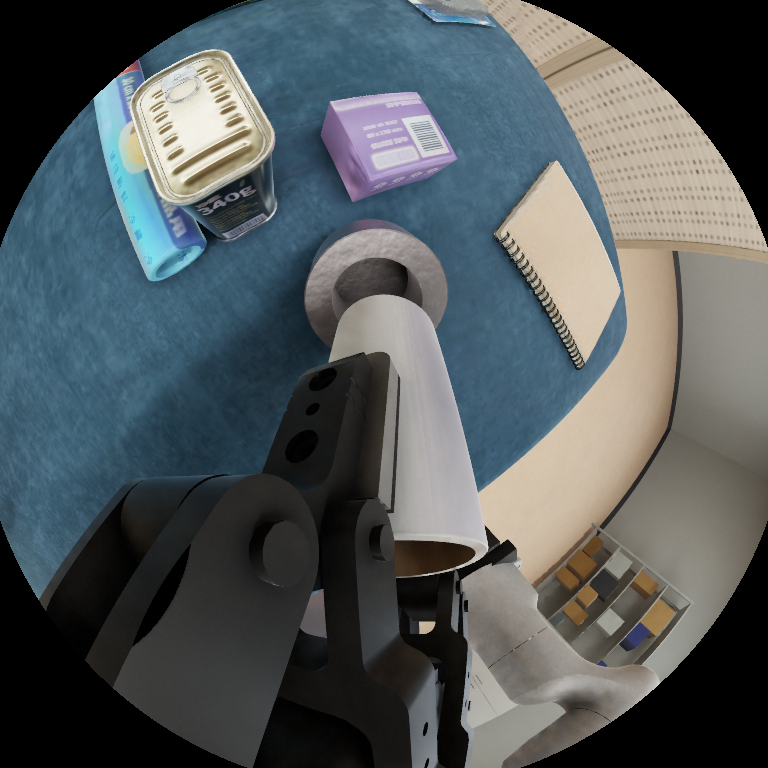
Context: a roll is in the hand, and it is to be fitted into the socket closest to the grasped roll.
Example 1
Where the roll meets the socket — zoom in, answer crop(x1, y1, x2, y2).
crop(180, 160, 630, 610)
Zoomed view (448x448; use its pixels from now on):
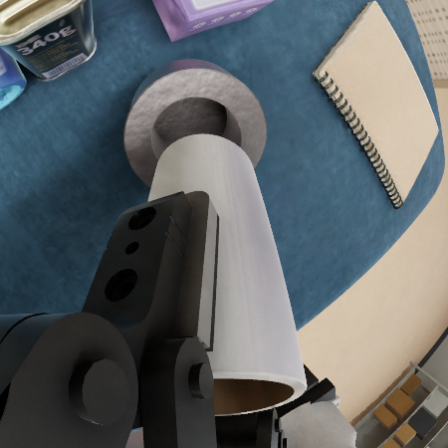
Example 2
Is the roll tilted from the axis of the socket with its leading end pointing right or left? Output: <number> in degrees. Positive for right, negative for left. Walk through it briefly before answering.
Leading end at (205, 180)
50 mm back along its center line: (207, 262)
If it were straight, that would be at (227, 259)
The difference has a component of 19.5 px left
At about 3.05 px/mm, that's 19.5 / 3.05 = 6.4 mm
Its rear end leans asin(6.4 / 50) = 7° that way, so its leading end points right
Answer: 7
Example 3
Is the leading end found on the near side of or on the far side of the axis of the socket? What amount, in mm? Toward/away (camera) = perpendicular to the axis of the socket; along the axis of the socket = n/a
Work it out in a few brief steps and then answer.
Leading end at (205, 180), socket at (197, 141)
Gap along the axis ≈ 29.7 mm
Pushed straight in, it lands at (198, 152)
Its miss has a component of 11.5 px to the far side
Scale that way ≈ 1.64 px/mm
Offset = 11.5 / 1.64 = 7.0 mm
Answer: Far side, 7.0 mm
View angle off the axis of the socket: 24°
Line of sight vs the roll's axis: 32°
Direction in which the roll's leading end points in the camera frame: [-0.01, -0.66, 0.75]
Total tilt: 7°
